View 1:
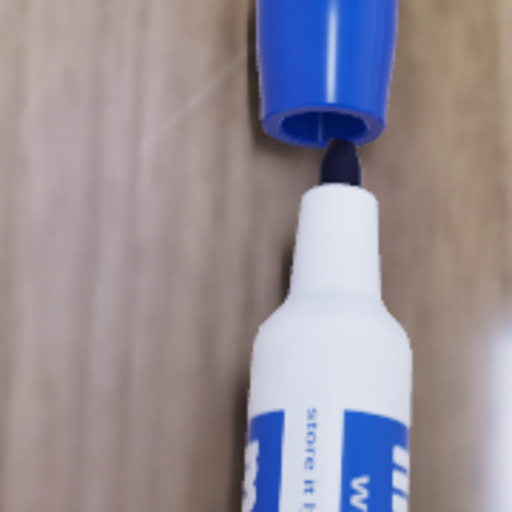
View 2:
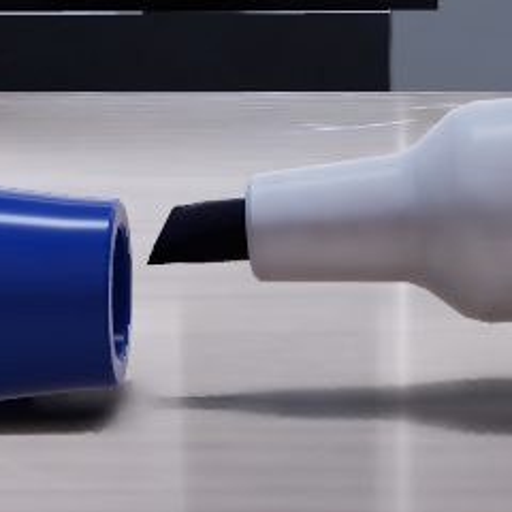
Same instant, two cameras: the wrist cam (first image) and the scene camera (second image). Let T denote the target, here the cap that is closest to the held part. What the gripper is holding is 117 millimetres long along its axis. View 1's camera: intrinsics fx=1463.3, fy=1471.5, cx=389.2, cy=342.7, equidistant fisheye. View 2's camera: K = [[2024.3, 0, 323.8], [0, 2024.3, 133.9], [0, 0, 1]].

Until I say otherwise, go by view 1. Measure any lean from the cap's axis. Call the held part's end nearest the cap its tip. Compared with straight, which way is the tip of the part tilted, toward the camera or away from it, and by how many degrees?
Away from the camera, 4°

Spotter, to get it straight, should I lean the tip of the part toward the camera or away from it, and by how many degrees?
Toward the camera, 4°

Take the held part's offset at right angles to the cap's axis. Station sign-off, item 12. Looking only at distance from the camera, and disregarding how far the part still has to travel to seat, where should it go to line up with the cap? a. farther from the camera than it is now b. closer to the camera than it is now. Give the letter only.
a

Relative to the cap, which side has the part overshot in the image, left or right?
Right
